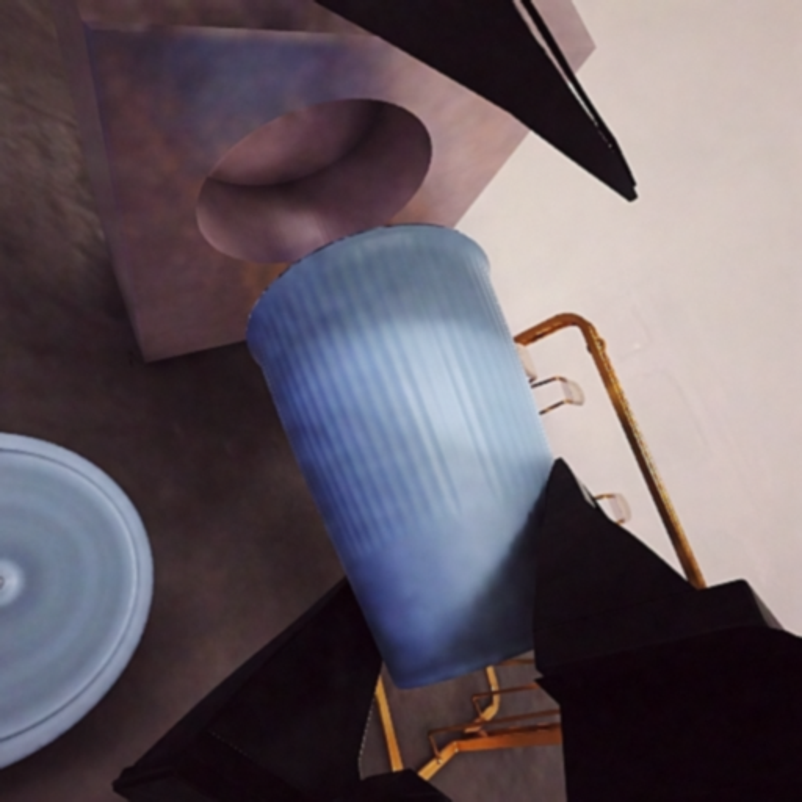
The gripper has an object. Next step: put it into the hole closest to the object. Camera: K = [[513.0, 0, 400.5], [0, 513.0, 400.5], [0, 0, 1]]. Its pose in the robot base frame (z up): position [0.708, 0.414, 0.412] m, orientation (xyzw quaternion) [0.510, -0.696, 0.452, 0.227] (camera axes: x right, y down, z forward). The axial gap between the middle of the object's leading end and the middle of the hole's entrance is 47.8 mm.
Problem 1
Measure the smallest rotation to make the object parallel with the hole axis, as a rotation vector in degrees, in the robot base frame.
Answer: [0, -5, 13]
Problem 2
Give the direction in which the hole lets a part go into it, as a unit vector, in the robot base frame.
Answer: [1.00, 0.00, 0.00]
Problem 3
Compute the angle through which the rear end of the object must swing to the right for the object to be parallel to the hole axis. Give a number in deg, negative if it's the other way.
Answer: 1
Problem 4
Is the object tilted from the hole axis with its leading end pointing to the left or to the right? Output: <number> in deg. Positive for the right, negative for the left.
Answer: 1
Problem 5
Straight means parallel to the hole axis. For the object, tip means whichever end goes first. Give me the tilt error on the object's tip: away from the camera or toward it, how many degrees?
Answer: Away from the camera, 14°
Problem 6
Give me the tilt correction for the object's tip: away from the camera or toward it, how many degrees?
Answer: Toward the camera, 14°
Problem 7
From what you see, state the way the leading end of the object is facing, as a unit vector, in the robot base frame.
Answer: [0.97, -0.22, -0.09]
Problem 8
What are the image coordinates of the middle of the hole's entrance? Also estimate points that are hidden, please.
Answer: (320, 196)
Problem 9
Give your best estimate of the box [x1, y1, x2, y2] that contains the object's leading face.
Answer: [245, 221, 488, 380]
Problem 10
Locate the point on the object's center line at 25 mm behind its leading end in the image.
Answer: (396, 378)
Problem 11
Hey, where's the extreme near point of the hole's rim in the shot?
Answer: (285, 114)
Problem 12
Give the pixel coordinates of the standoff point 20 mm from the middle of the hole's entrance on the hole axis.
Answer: (340, 245)
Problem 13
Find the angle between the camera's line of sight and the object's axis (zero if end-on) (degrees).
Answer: 58
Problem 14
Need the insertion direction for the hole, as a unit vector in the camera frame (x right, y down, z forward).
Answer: [-0.38, -0.92, 0.14]
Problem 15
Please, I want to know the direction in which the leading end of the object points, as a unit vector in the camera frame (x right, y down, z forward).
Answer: [-0.33, -0.87, 0.37]
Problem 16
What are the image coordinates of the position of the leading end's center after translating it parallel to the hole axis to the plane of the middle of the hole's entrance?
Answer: (322, 195)
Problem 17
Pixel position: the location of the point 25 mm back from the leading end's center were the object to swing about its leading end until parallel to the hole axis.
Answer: (400, 382)
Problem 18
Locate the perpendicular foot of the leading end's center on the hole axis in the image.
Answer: (369, 316)
